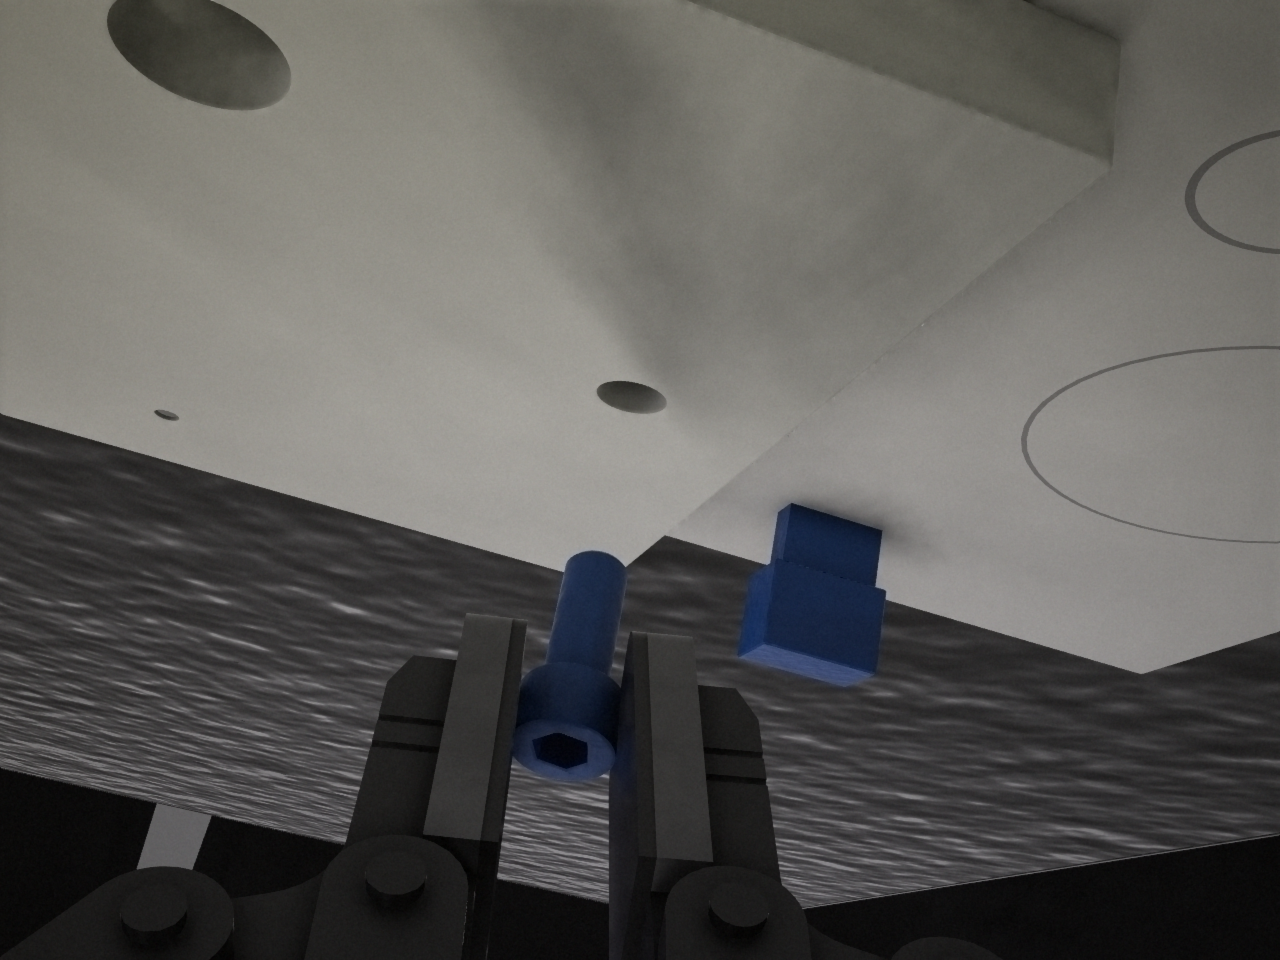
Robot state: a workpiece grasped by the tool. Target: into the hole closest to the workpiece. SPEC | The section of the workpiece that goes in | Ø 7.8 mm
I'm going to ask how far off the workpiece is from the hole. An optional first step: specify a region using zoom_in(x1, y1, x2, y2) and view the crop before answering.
zoom_in(370, 280, 970, 880)
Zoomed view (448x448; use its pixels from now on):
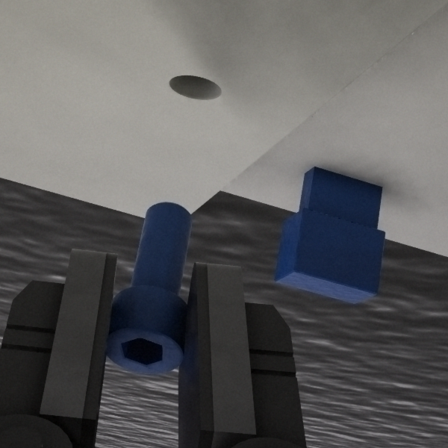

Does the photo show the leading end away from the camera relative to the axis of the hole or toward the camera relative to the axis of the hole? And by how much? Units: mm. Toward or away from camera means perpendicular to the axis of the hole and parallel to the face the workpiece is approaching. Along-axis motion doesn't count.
1.7 mm away

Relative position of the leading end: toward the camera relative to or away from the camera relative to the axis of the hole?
away

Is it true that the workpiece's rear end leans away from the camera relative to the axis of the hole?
no
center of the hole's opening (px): (195, 88)
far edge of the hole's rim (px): (193, 99)
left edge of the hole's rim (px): (169, 83)
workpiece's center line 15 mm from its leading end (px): (155, 288)
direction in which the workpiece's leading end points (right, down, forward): [0.13, -0.72, 0.69]
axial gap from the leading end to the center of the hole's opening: 22.8 mm
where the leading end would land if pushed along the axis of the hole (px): (194, 92)
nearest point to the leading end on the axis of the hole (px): (170, 212)
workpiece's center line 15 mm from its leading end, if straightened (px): (151, 303)
